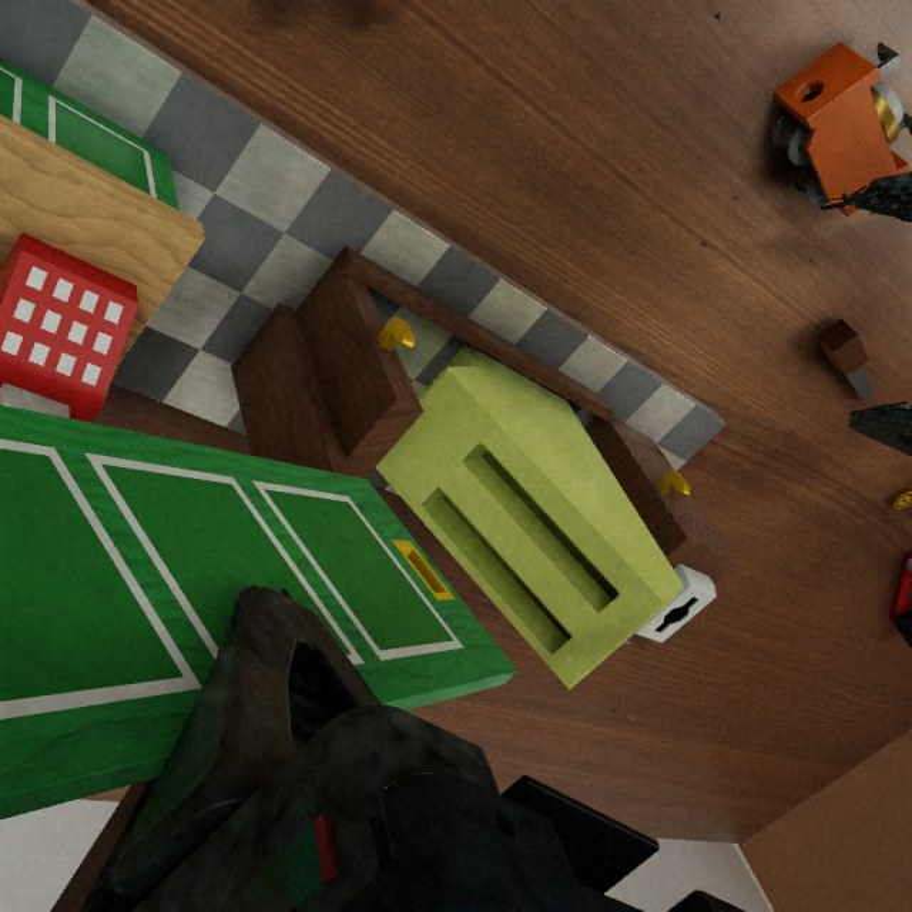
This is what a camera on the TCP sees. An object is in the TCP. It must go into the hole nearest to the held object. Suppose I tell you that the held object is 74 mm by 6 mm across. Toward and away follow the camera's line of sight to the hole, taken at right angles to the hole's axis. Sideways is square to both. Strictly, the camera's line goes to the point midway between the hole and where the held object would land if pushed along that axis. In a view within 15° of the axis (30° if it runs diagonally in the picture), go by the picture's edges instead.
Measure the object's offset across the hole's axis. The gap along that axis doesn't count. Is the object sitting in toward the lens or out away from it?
in
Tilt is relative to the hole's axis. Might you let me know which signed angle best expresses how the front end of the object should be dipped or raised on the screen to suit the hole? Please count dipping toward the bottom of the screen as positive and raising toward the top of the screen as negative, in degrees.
-12°
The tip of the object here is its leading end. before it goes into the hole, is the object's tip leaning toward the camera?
no
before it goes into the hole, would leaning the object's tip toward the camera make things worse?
no
